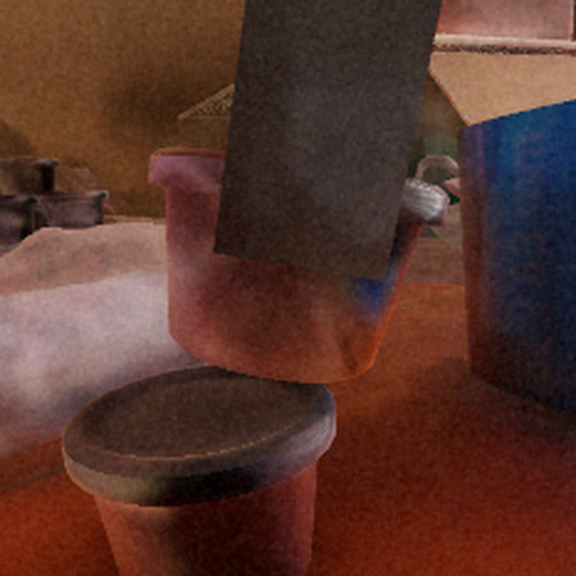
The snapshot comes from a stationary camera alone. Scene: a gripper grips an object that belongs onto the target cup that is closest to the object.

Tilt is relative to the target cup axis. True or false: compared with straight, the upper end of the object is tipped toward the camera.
True
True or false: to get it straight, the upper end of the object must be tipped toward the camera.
False
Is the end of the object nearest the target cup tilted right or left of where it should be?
left
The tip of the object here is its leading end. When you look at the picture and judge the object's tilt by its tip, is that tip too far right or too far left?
The tip is too far left.
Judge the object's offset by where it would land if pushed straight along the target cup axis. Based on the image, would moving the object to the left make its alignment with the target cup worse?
No
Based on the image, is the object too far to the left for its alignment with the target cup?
No
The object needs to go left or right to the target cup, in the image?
Left
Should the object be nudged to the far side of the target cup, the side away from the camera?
Yes
